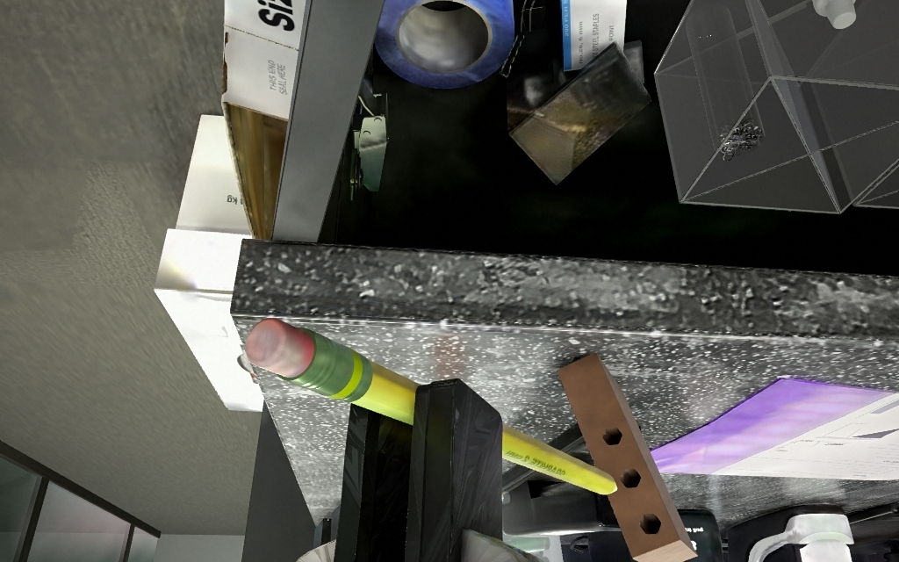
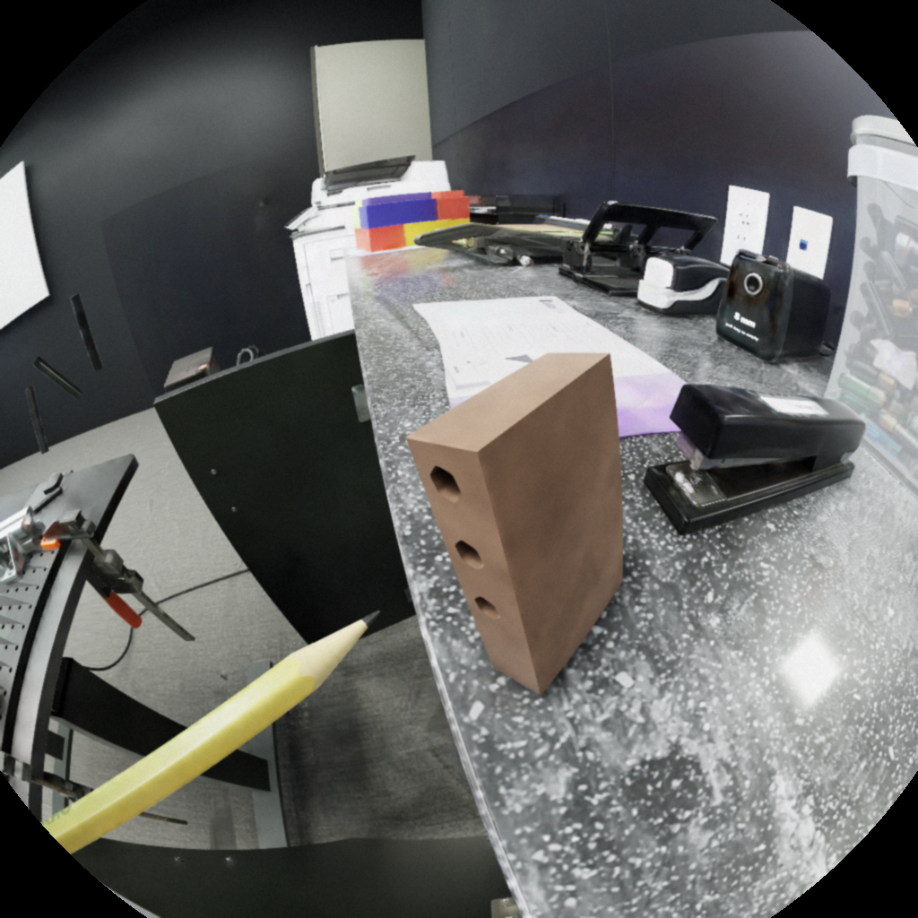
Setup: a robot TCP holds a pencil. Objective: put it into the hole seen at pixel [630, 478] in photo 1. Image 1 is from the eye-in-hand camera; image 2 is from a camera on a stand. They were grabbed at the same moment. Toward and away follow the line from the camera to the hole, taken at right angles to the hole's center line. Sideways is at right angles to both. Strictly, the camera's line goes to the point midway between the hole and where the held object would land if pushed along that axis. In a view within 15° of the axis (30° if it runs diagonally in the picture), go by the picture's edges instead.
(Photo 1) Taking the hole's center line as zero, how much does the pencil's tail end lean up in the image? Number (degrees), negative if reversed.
-5

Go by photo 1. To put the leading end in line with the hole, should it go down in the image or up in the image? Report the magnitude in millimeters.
Up, 8.6 mm

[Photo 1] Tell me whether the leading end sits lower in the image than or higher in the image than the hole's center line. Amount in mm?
Lower, 8.6 mm

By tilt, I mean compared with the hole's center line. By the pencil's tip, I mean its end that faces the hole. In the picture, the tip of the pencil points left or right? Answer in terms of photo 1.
right
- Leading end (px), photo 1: (617, 489)
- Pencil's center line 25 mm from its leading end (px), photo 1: (598, 481)
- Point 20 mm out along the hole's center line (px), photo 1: (619, 467)
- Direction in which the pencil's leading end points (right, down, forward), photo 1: [0.45, 0.36, 0.82]
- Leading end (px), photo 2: (379, 611)
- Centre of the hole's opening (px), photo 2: (469, 555)
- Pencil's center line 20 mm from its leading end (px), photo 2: (287, 683)
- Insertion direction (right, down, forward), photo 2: [0.67, -0.49, 0.56]
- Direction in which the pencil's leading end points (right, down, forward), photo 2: [0.64, -0.44, 0.62]
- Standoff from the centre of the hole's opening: 23.8 mm
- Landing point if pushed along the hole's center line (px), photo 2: (471, 531)
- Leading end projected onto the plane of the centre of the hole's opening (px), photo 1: (630, 500)
